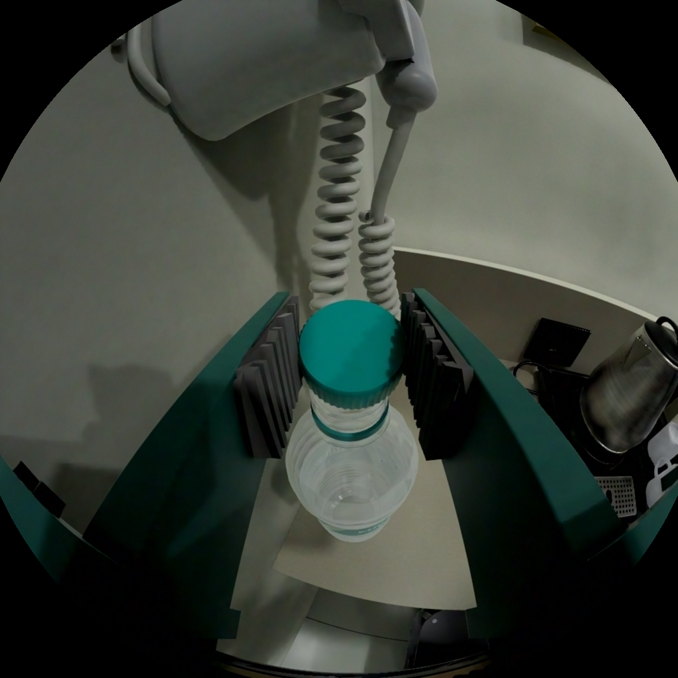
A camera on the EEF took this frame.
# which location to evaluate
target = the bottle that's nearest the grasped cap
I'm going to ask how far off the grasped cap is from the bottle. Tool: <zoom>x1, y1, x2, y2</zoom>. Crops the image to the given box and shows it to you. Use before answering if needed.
<zoom>240, 270, 430, 460</zoom>
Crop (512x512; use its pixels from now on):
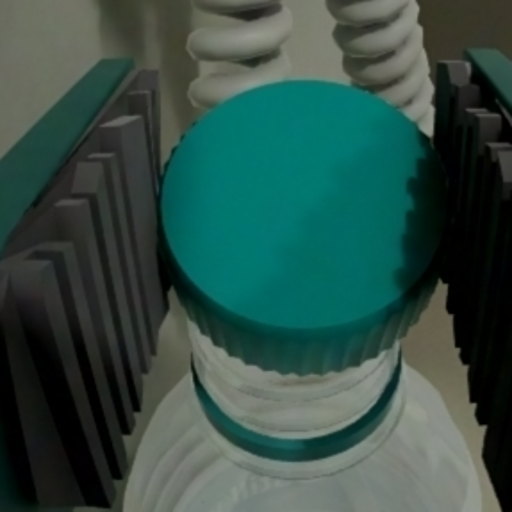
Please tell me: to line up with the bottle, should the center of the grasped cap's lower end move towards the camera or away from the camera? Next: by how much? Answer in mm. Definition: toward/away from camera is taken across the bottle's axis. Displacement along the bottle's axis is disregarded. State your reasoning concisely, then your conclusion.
Bottom at [304, 243], bottle at [293, 305]
Gap along the axis ≈ 11.9 mm
Pushed straight on, it lands at [306, 307]
Its miss has a component of 2.7 px towards the camera
Scale that way ≈ 6.05 px/mm
Offset = 2.7 / 6.05 = 0.4 mm
Answer: 0.4 mm away
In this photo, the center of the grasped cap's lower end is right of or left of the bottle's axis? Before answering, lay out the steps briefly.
Bottom at [304, 243], bottle at [293, 305]
Gap along the axis ≈ 11.9 mm
Pushed straight on, it lands at [306, 307]
Its miss has a component of 12.5 px right
Scale that way ≈ 7.76 px/mm
Offset = 12.5 / 7.76 = 1.6 mm
Answer: right
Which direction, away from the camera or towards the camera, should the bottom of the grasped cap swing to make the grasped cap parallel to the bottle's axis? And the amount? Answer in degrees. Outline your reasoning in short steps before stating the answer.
Bottom at [304, 243]
10 mm back along its center line: [304, 200]
If it were straight, that would be at [302, 178]
The difference has a component of 19.0 px towards the camera
At about 6.36 px/mm, that's 19.0 / 6.36 = 3.0 mm
Its tail end leans asin(3.0 / 10) = 17° that way, so its bottom points away from the camera
Answer: 17 deg towards
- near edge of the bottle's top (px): [296, 398]
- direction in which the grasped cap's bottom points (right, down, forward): [0.05, 0.52, 0.85]
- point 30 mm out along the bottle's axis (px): [284, 114]
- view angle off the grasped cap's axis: 26 deg
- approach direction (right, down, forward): [0.06, 0.75, 0.66]
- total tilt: 17 deg
